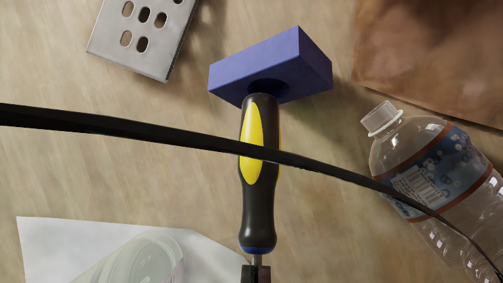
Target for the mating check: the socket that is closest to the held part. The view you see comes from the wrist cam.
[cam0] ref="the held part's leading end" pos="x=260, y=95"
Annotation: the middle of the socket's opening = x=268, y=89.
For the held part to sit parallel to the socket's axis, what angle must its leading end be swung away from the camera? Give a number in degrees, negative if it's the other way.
5
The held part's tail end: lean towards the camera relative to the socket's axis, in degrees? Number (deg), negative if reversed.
-5
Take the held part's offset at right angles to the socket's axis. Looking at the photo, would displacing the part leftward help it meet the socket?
No
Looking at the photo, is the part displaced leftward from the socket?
Yes
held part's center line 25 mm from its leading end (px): x=259, y=132
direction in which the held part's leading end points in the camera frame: [0.03, -0.97, 0.26]
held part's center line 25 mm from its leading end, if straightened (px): x=259, y=131
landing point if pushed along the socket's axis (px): x=260, y=89
